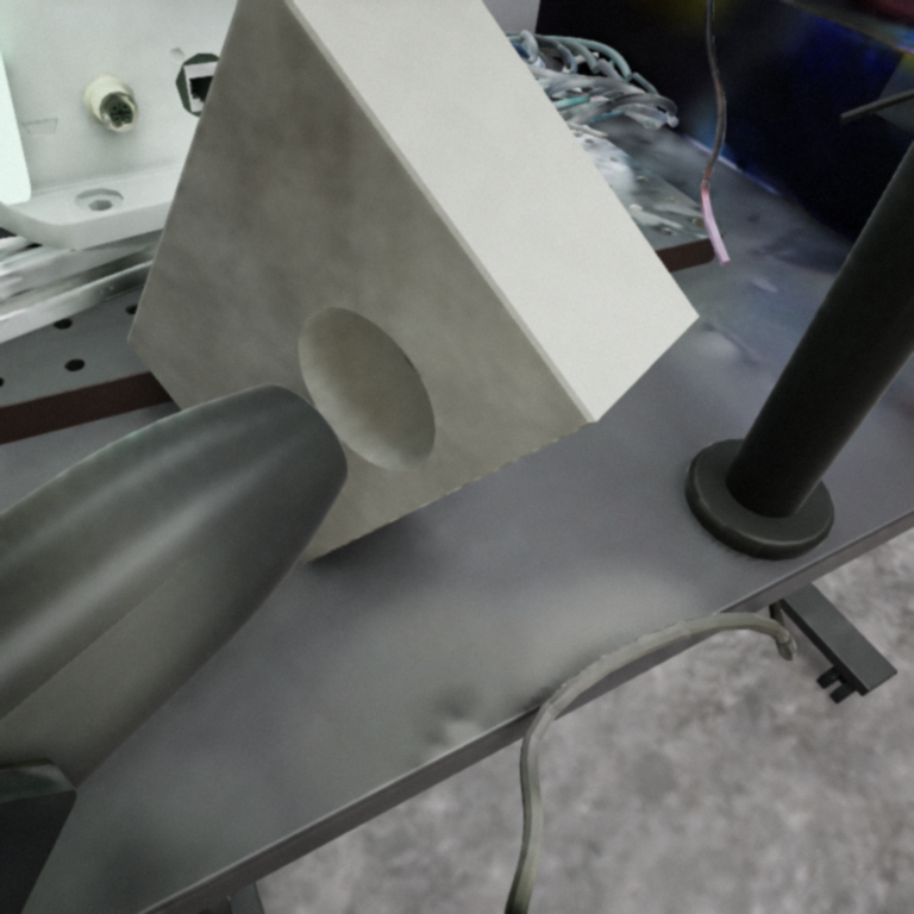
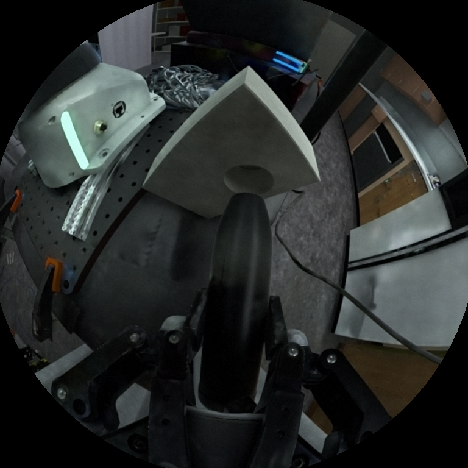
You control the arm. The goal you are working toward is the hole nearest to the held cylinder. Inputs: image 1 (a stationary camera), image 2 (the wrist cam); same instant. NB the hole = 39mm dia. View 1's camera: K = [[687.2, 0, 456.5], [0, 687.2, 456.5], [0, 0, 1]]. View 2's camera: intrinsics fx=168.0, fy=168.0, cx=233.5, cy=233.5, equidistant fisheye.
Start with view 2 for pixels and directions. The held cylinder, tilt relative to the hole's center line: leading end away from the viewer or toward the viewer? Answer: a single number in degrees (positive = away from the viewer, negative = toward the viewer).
-4
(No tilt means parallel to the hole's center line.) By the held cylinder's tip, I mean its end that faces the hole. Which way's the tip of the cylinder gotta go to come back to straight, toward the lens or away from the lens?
Away
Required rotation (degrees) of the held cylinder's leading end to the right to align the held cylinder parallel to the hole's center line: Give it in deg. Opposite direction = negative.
1
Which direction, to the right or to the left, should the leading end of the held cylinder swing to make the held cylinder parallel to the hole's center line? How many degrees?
1 deg right
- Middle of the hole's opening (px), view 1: (363, 394)
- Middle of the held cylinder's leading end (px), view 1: (305, 434)
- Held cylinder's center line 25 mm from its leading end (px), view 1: (204, 515)
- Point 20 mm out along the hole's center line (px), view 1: (292, 443)
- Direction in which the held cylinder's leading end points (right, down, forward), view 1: [0.59, -0.59, 0.55]
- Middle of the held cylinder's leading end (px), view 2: (247, 199)
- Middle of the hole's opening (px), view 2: (248, 181)
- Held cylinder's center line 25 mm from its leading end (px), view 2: (244, 232)
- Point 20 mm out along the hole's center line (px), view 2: (246, 203)
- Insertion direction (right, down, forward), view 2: [0.11, -0.94, 0.34]
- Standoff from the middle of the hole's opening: 16.6 mm
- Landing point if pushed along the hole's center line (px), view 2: (248, 181)
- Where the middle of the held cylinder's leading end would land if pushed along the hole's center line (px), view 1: (362, 394)
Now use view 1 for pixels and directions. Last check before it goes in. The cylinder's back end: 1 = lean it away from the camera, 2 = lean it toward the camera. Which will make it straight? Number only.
2
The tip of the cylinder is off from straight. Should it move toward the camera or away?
away
